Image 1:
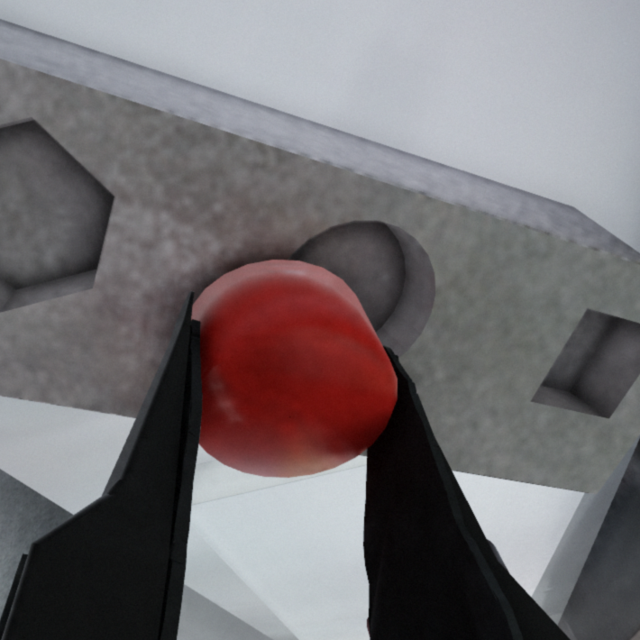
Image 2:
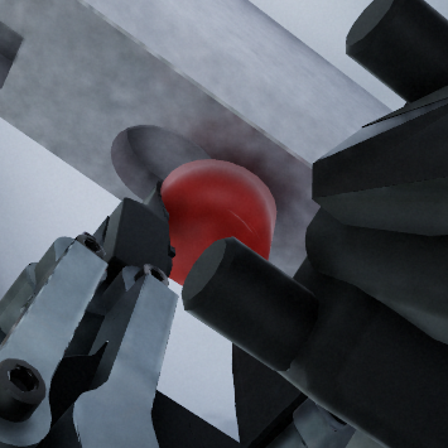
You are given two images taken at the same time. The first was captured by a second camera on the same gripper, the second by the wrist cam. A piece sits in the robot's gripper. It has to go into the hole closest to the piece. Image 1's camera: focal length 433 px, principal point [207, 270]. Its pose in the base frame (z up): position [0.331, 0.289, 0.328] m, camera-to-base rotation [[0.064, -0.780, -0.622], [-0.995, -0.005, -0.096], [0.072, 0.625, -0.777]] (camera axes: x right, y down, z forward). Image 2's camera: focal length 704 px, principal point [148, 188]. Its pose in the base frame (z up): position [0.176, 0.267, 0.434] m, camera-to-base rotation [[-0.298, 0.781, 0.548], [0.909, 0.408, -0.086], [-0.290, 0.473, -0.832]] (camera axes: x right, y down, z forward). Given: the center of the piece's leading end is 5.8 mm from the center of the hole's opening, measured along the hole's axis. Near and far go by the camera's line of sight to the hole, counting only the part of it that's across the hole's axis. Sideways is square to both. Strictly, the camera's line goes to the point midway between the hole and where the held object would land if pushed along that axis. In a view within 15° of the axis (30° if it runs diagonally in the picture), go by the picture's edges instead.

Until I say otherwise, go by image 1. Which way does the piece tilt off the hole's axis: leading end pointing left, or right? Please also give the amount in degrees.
right, 12 degrees
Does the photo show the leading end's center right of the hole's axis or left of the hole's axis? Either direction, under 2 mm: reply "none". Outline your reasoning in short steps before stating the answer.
Leading end at [273, 336], hole at [352, 305]
Gap along the axis ≈ 5.8 mm
Pushed straight in, it lands at [265, 321]
Its miss has a component of 78.3 px left
Scale that way ≈ 5.34 px/mm
Offset = 78.3 / 5.34 = 14.7 mm
Answer: left
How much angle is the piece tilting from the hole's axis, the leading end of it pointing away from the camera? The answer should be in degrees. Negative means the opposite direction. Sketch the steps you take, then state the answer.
Leading end at [273, 336]
10 mm back along its center line: [282, 378]
If it were straight, that would be at [291, 367]
The difference has a component of 4.2 px away from the camera
At about 5.46 px/mm, that's 4.2 / 5.46 = 0.8 mm
Its back end leans asin(0.8 / 10) = 5° that way, so its leading end points toward the camera
Answer: -5
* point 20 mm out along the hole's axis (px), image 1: [412, 361]
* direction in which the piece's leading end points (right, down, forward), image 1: [0.00, -0.52, 0.86]
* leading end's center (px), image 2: [216, 207]
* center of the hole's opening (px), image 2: [165, 172]
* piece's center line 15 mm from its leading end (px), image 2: [205, 245]
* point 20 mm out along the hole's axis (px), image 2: [134, 225]
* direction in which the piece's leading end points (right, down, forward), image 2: [0.26, -0.60, 0.76]
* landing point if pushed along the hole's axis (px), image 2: [224, 192]
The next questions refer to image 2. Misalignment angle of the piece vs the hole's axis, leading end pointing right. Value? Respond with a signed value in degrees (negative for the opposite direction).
-6
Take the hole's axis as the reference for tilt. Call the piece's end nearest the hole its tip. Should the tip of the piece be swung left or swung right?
It should be swung right.
